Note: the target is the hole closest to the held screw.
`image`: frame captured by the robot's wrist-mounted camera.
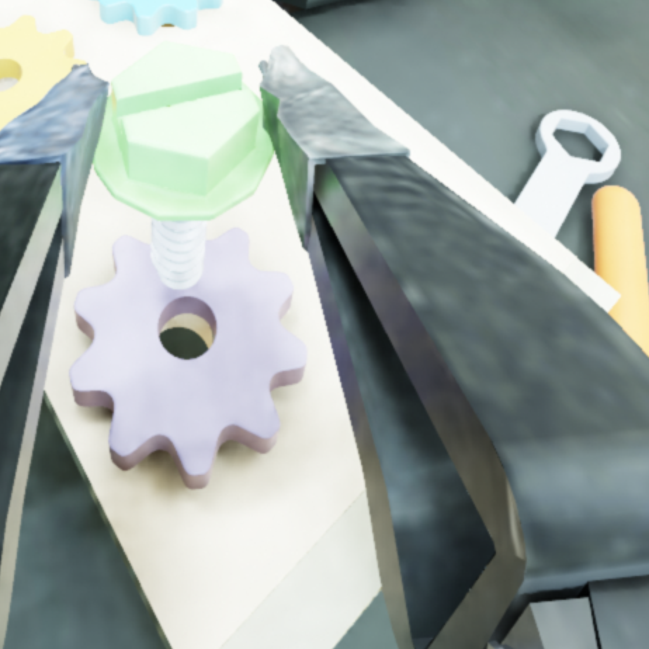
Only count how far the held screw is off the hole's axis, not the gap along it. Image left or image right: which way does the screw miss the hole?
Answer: Image left
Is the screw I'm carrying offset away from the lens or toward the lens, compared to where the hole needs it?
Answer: It's offset away from the lens.
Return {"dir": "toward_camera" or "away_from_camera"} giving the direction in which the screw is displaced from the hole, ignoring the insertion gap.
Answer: {"dir": "away_from_camera"}
